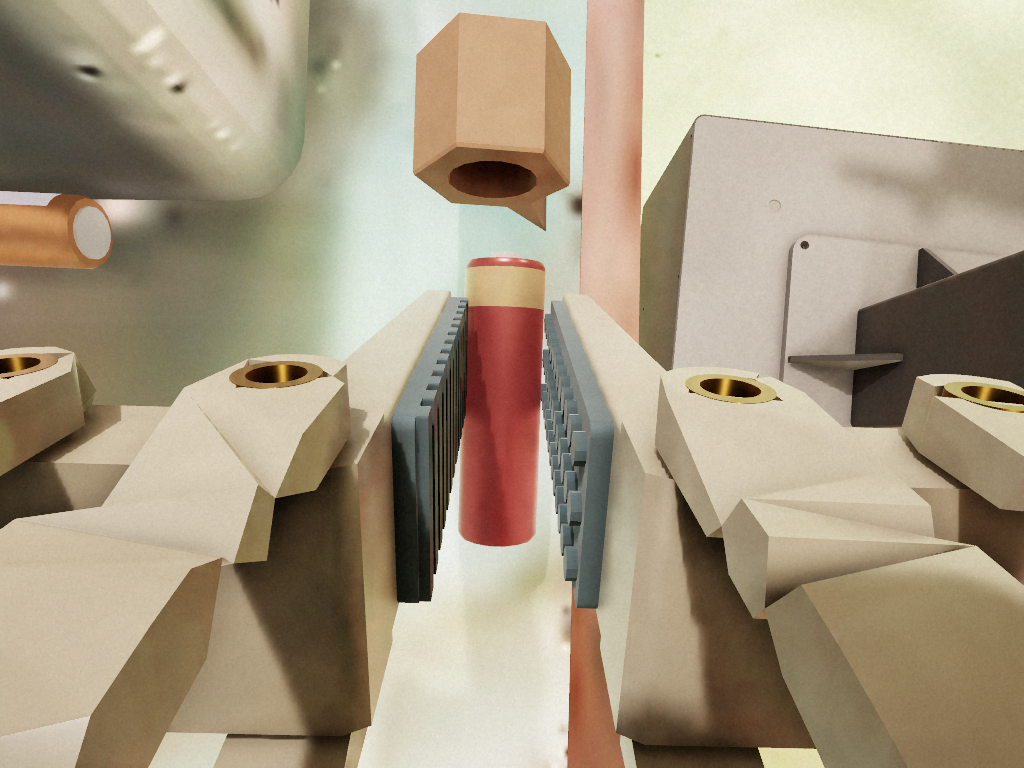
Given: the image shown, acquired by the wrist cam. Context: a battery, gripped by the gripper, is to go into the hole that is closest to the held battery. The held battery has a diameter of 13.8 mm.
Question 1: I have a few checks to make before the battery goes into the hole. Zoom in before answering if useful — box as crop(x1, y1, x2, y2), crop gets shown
crop(180, 0, 740, 560)
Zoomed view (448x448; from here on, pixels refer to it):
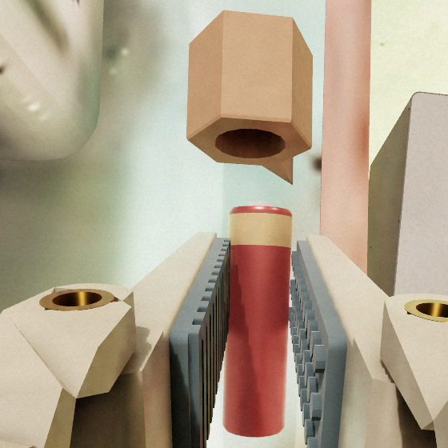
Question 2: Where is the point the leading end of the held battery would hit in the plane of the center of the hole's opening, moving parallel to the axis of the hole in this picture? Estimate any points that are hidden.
(261, 155)
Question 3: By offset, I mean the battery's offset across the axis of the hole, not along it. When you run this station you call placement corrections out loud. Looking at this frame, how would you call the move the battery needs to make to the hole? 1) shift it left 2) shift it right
1
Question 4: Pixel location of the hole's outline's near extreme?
(249, 128)
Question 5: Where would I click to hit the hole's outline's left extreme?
(214, 143)
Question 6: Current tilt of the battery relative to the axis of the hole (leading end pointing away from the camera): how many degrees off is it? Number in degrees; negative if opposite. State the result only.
-8
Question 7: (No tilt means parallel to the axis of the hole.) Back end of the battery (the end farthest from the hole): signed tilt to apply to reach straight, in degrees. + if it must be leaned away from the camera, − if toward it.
-8°
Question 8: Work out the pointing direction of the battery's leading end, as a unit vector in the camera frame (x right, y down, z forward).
[0.03, -1.00, -0.05]
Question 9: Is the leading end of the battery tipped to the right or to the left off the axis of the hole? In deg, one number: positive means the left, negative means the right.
-1
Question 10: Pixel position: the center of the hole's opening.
(250, 144)
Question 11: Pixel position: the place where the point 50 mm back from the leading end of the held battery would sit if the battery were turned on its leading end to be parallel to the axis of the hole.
(256, 437)
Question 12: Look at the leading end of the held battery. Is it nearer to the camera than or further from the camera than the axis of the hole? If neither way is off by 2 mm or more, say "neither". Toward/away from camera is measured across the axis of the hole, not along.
Further
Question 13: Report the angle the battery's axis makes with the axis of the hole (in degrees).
8 degrees
